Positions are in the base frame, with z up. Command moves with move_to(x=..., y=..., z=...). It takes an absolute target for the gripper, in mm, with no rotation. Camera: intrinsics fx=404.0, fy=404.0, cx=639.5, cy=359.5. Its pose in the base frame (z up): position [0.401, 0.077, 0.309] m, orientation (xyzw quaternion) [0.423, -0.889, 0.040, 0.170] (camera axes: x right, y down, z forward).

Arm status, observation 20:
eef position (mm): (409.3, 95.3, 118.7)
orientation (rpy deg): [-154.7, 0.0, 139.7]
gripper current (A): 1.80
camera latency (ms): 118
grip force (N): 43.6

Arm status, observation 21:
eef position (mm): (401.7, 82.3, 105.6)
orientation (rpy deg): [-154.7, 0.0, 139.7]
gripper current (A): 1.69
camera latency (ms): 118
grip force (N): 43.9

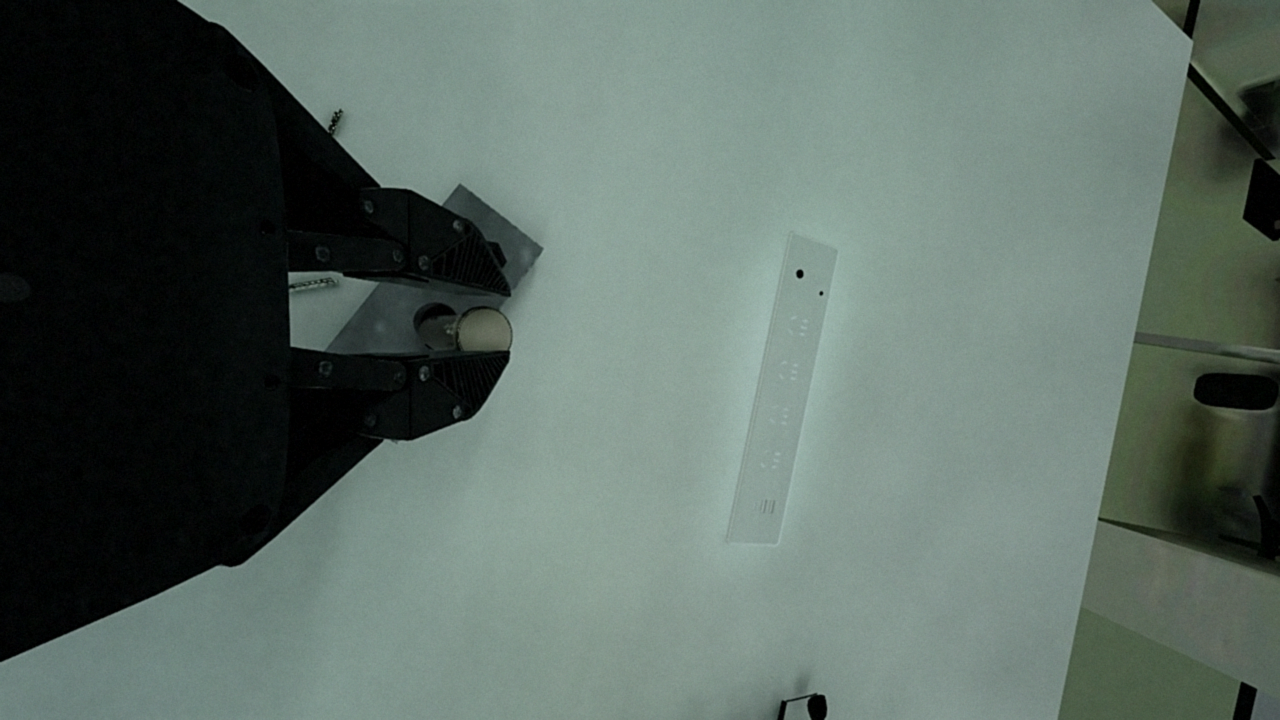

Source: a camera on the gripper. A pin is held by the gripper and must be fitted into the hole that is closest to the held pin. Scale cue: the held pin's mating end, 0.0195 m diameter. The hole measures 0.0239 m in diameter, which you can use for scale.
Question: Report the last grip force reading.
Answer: 43.9 N

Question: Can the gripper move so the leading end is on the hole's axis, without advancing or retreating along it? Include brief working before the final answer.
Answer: Now at (401.7, 82.3, 105.6)
Move by (5.5, -2.5, 0.0)
x: 401.7 + 5.5 = 407.2
y: 82.3 - 2.5 = 79.8
z: 105.6 + 0.0 = 105.6
So: move_to(x=407.2, y=79.8, z=105.6)

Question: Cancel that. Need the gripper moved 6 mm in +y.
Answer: move_to(x=401.7, y=88.3, z=105.6)
